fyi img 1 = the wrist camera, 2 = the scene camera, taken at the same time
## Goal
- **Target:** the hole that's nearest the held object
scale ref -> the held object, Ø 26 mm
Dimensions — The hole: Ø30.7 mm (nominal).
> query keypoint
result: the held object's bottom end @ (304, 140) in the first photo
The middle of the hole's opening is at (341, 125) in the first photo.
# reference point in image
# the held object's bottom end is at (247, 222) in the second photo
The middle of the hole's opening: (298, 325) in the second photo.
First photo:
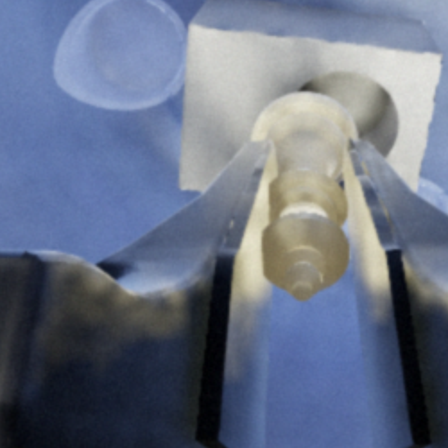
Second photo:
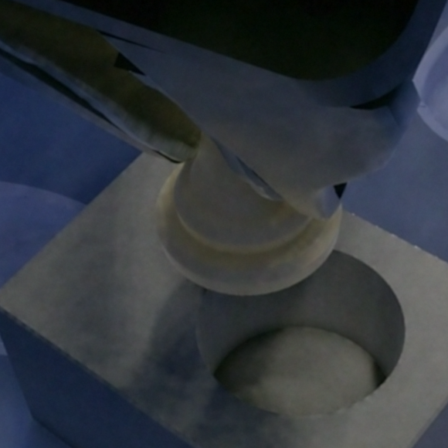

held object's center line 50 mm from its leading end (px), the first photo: (303, 256)
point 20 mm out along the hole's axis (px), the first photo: (345, 157)
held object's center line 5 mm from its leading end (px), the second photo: (246, 200)
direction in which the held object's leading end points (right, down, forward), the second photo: [0.17, 0.57, 0.80]
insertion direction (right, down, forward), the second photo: [0.17, 0.58, 0.79]
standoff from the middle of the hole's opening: 15.9 mm
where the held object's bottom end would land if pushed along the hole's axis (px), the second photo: (251, 287)
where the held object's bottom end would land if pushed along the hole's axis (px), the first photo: (305, 116)

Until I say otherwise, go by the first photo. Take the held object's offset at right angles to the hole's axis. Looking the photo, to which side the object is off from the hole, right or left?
Left

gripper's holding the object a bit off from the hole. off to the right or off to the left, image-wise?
to the left

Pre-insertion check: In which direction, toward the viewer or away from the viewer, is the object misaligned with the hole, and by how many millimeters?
Toward the viewer, 3.1 mm

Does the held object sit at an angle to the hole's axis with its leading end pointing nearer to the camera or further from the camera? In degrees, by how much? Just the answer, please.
nearer, 1 degree

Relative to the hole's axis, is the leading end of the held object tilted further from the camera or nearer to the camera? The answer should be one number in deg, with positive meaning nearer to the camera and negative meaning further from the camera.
1

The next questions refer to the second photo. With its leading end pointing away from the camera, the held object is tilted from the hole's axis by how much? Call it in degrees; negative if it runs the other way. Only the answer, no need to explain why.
1
